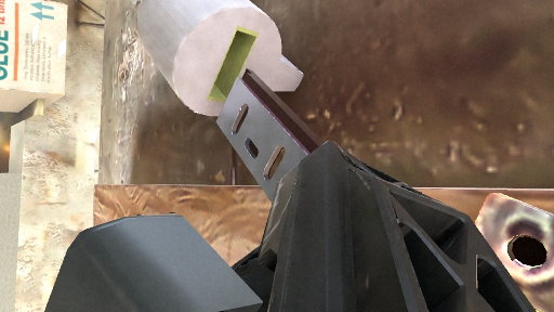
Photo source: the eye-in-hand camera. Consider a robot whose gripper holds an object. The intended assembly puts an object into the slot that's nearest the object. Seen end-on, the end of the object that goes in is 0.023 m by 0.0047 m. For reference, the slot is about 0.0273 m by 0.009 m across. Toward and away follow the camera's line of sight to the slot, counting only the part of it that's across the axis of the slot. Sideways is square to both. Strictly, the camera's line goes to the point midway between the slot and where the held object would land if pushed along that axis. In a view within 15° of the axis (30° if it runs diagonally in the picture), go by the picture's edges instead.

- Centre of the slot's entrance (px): (231, 67)
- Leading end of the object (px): (233, 96)
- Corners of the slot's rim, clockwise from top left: (237, 30), (256, 36), (227, 99), (208, 96)
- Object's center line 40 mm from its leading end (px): (286, 161)
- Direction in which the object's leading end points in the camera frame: [-0.47, -0.58, 0.67]
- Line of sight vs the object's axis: 37°
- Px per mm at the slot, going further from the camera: 2.1
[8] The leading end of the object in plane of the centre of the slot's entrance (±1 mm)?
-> No
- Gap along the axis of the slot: 10.4 mm
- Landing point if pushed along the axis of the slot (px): (220, 81)
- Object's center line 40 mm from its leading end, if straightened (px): (294, 167)
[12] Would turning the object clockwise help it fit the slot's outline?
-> No.
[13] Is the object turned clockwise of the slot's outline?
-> Yes.
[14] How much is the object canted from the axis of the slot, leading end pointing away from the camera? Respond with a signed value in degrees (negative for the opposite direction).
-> 8
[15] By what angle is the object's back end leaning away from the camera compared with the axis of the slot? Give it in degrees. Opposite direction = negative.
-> -8
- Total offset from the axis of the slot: 7.0 mm
